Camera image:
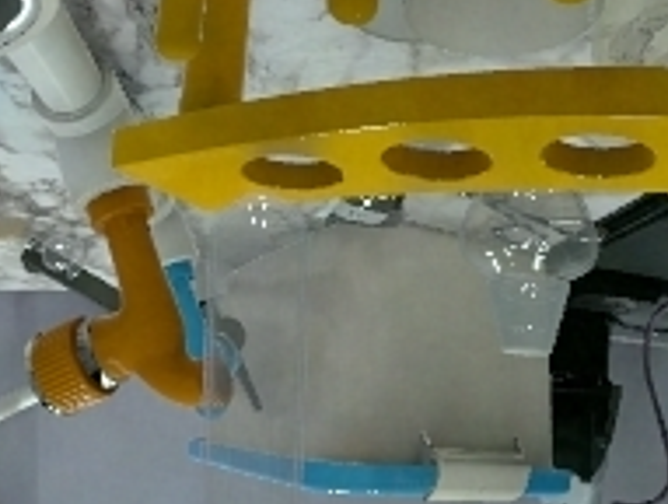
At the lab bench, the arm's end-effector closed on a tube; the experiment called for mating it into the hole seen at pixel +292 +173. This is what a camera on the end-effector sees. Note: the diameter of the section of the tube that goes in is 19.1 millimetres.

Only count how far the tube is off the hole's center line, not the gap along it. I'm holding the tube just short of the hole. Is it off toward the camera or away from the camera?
It's off toward the camera.

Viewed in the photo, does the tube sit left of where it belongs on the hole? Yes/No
Yes

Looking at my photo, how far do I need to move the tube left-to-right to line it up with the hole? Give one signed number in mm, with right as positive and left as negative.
+6 mm
